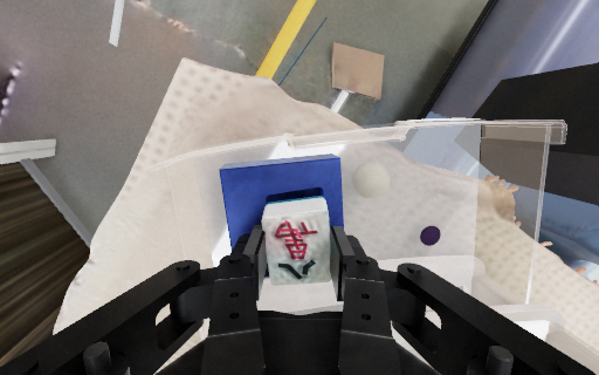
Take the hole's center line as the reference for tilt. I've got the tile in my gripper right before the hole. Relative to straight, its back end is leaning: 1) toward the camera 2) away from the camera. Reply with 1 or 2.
2
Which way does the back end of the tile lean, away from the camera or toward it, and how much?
Away from the camera, 7 degrees.
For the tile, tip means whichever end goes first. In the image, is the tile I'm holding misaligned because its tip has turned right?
Yes
